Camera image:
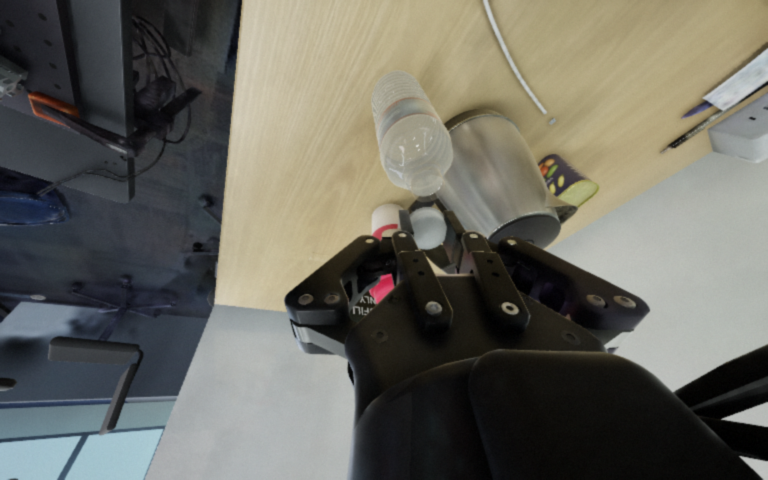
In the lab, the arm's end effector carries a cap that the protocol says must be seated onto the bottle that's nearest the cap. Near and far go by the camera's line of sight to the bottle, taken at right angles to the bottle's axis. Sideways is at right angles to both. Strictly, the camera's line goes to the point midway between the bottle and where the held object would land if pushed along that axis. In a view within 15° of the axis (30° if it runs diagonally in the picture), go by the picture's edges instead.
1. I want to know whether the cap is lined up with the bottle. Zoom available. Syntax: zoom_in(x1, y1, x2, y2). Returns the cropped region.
zoom_in(350, 160, 460, 270)
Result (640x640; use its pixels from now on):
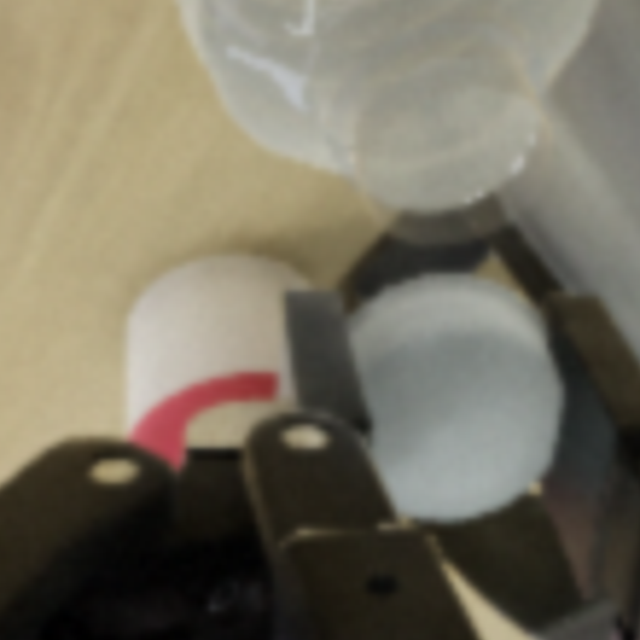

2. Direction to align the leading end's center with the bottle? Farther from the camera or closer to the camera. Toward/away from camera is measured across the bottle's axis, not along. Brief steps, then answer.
Leading end at (438, 380), bottle at (444, 137)
Gap along the axis ≈ 32.4 mm
Pushed straight on, it lands at (388, 215)
Its miss has a component of 53.3 px farther from the camera
Scale that way ≈ 5.57 px/mm
Offset = 53.3 / 5.57 = 9.6 mm
Final answer: Closer

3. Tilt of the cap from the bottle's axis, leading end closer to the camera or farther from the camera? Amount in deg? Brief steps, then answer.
If it were straight, the cap would be seen about 49° from end-on
It's seen about 30° from end-on
Its back end leans 49 - 30 = 19° closer to the camera, so its leading end points farther from the camera
Final answer: 19° farther
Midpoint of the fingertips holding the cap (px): (432, 358)
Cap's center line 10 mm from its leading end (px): (450, 421)
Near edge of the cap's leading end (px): (402, 281)
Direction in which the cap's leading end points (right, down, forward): [0.01, -0.54, 0.84]
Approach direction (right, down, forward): [-0.10, -0.76, 0.64]
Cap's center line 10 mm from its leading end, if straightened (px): (456, 440)
